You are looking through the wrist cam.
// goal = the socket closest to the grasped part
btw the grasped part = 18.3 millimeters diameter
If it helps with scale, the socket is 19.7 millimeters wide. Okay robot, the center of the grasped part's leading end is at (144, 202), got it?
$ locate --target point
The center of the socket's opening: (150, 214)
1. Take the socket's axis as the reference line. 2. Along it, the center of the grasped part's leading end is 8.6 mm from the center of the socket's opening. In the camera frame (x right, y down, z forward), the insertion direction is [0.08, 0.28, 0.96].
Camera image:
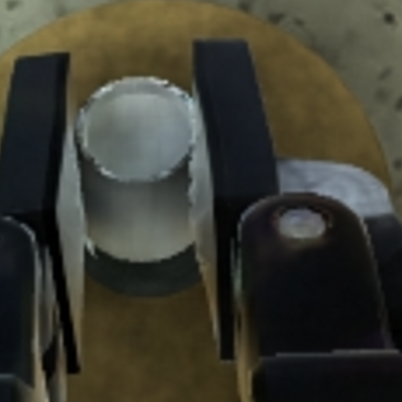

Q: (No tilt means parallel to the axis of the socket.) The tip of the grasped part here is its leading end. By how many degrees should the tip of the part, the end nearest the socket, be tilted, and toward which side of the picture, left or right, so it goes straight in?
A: 5° to the right
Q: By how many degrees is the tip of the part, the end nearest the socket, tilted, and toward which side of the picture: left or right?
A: 5° to the left
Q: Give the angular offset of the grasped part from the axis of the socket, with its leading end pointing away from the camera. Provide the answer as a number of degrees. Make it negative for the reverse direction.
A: -9
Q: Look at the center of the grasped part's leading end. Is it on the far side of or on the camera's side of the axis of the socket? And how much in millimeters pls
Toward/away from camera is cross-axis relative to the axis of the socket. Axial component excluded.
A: 0.7 mm to the camera's side
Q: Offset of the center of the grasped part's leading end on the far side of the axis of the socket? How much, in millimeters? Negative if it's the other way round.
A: -0.7
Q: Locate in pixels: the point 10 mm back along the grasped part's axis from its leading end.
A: (140, 165)
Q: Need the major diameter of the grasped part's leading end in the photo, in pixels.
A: 137
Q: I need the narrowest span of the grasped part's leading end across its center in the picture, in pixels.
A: 121
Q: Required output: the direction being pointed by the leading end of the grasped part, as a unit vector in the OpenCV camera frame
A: [0.04, 0.44, 0.89]
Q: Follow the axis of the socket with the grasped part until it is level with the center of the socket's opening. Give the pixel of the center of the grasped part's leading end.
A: (149, 219)
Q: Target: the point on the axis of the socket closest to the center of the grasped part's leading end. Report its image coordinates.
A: (144, 197)
